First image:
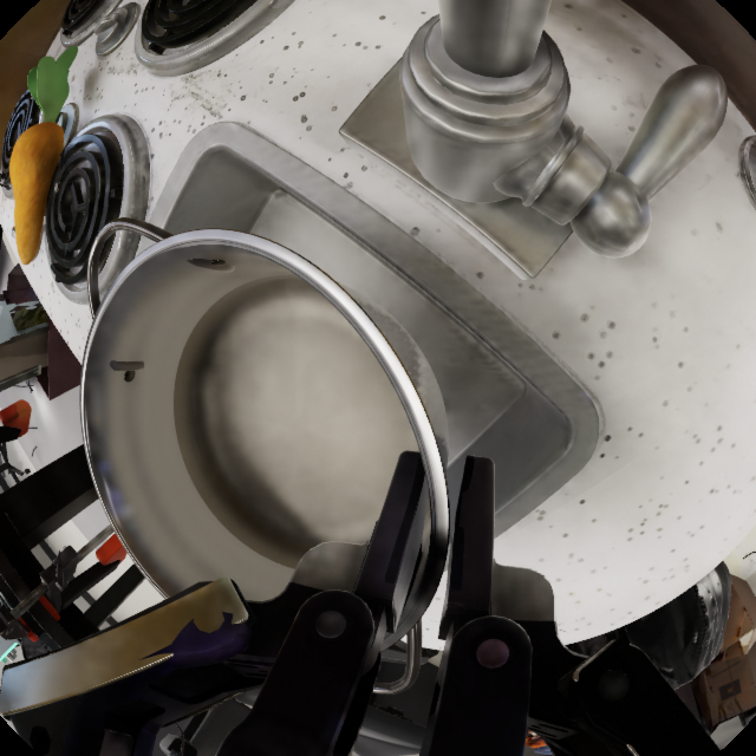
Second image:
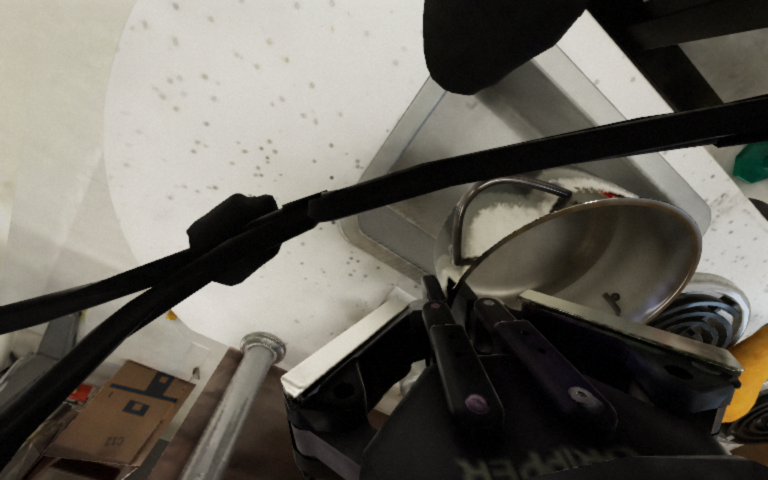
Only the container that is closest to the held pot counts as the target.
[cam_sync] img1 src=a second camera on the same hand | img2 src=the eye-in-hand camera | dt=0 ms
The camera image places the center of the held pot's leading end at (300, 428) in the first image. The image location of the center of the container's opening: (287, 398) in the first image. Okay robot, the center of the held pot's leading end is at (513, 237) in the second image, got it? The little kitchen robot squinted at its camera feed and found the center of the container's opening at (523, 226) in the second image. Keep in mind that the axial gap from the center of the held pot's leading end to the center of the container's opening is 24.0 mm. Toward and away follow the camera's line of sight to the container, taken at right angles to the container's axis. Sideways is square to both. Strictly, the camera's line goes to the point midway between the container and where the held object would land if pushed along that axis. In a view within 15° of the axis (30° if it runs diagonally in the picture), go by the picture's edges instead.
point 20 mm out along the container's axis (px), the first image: (266, 414)
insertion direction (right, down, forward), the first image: [0.23, -0.30, 0.93]
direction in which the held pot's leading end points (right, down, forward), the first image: [0.29, -0.13, 0.95]
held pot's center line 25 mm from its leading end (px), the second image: (530, 260)
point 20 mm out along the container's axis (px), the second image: (535, 237)
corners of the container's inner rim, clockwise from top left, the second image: (494, 22), (697, 227), (539, 343), (349, 225)
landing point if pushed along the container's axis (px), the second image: (500, 224)
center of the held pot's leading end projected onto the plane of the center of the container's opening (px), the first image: (322, 406)
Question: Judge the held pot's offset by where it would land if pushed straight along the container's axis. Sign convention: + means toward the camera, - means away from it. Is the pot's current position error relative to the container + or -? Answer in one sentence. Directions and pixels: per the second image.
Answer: The error is +.
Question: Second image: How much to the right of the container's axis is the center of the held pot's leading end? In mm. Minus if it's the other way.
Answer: -10.9
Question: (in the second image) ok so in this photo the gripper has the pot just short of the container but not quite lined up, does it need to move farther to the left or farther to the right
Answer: farther to the right
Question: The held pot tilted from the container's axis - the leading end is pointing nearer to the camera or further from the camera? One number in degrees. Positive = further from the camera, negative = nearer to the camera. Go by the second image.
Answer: -9
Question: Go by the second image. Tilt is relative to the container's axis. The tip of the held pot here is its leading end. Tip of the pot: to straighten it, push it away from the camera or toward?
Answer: Away
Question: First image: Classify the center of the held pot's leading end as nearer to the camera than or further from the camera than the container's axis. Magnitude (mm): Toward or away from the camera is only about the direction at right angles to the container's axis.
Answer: nearer, 11.8 mm
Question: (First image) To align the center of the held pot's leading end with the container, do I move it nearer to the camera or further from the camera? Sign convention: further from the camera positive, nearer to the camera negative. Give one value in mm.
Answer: +11.8
